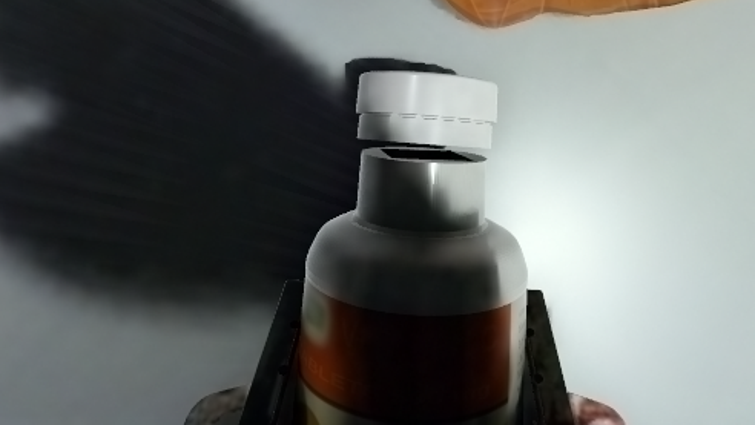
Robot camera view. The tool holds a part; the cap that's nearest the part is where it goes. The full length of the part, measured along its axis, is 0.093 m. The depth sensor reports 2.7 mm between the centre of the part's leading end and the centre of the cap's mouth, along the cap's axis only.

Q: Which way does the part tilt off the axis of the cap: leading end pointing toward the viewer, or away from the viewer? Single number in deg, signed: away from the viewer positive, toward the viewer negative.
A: -4.8

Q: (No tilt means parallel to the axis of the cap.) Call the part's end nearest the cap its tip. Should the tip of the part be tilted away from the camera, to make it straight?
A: Yes

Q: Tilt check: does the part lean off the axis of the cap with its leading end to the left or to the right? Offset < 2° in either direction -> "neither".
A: neither

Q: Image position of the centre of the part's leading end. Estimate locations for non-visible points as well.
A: [424, 154]

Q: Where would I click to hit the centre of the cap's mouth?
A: [424, 143]

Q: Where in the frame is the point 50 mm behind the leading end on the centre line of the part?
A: [410, 368]

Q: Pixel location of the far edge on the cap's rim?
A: [424, 142]

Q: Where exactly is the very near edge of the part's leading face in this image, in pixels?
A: [423, 162]

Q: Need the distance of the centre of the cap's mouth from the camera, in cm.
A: 15.4 cm

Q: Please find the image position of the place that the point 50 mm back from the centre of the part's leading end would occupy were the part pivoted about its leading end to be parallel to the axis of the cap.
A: [407, 376]

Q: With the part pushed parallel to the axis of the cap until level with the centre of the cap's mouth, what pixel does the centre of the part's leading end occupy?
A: [425, 143]

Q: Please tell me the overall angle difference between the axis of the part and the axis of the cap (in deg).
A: 4.8°

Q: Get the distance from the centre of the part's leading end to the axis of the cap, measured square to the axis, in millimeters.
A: 8.3 mm
